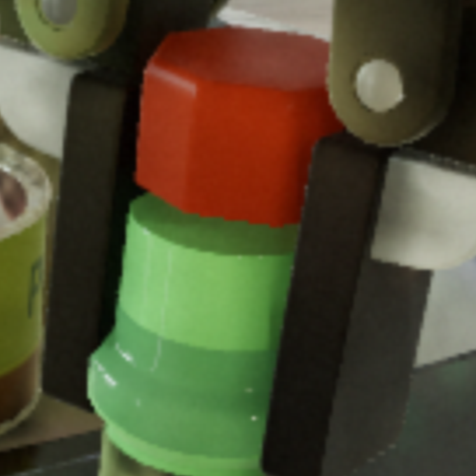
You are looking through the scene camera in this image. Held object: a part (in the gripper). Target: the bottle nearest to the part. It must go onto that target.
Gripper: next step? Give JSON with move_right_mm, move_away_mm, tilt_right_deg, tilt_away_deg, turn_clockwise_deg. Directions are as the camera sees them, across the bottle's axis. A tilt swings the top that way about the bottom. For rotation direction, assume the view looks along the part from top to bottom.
{"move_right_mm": -1.4, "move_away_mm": -1.1, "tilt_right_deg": 0, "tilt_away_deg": -1, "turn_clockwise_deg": 0}

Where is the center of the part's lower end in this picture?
[248, 182]

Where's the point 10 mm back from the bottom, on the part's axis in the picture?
[258, 89]

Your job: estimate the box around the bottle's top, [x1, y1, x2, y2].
[130, 175, 334, 256]

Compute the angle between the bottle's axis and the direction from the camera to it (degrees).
67.9 deg

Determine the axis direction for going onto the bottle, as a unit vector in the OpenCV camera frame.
[-0.07, 0.84, 0.53]

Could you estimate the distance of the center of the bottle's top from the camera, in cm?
20.9 cm

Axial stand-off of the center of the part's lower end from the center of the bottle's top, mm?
3 mm

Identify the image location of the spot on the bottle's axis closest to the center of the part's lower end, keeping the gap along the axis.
[235, 185]

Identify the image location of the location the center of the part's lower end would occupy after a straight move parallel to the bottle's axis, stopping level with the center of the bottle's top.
[245, 211]

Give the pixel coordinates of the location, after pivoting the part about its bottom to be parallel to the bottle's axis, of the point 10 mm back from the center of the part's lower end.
[258, 90]
